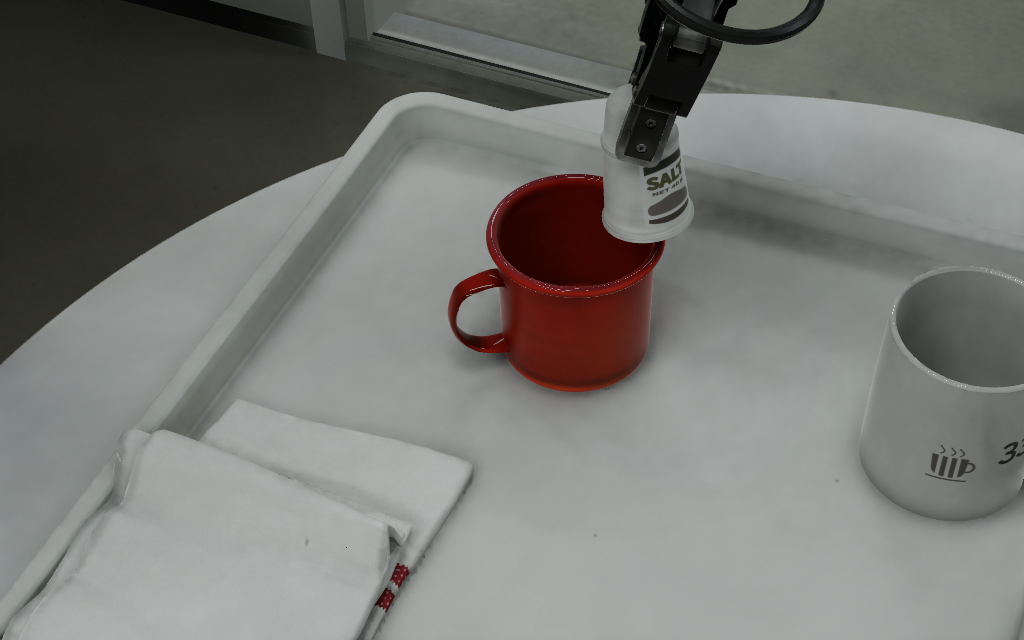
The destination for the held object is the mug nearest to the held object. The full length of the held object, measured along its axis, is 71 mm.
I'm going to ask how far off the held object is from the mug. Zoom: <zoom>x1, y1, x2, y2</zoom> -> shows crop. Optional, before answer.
<zoom>460, 0, 970, 510</zoom>
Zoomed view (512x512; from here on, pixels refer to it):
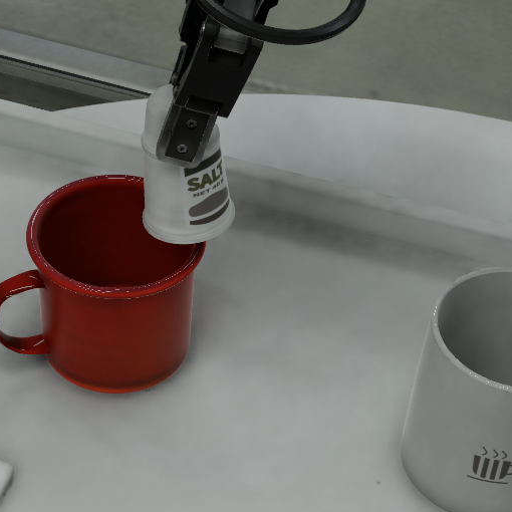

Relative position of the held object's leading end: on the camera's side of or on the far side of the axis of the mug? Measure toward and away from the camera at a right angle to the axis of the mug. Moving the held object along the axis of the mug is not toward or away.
camera's side

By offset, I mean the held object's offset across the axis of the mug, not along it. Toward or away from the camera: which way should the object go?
Away from the camera

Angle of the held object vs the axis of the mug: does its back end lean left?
yes

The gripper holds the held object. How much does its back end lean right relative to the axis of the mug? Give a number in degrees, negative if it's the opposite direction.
-7

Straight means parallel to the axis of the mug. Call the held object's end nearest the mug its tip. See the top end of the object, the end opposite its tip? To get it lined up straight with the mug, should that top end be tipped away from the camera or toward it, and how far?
Toward the camera, 5 degrees.

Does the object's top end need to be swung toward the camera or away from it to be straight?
The top end needs to be swung toward the camera.

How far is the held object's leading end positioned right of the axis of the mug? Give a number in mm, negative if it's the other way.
35.9

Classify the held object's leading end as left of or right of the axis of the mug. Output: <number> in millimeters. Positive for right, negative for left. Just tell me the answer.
35.9
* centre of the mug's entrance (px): [116, 230]
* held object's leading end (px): [188, 216]
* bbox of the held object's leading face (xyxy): [142, 189, 235, 244]
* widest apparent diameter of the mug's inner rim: 162 px
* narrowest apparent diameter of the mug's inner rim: 109 px
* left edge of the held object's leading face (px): [142, 220]
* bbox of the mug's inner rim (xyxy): [35, 178, 197, 287]
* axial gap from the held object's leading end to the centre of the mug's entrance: 15.7 mm
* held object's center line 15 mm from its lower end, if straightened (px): [189, 193]
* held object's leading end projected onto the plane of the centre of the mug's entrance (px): [187, 239]
